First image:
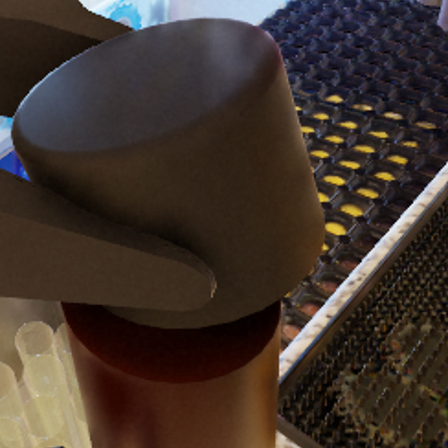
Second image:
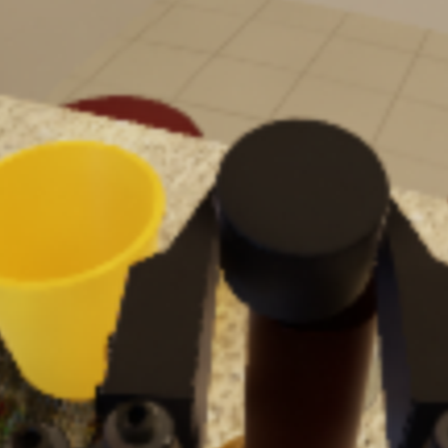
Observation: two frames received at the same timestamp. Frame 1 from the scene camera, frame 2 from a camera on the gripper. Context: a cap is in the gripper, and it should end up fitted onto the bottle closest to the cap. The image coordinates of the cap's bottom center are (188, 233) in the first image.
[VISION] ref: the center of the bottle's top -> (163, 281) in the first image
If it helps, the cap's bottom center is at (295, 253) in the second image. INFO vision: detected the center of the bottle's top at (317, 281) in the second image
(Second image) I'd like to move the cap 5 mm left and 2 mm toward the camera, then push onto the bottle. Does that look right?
No. That move goes the wrong way. Tilt the cap's back end 14° away from the camera, pivoting on its bottom. Shift the cap 5 mm right and 2 mm toward the camera. Then slide it straight on.
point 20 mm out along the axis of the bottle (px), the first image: (152, 168)
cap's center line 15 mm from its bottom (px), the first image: (153, 141)
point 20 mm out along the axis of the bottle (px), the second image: (325, 205)
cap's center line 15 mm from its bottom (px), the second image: (300, 210)
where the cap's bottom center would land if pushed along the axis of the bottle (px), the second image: (294, 272)
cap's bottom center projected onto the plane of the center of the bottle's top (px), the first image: (190, 261)

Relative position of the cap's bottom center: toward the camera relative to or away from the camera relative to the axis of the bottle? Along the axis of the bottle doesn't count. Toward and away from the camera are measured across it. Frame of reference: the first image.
away
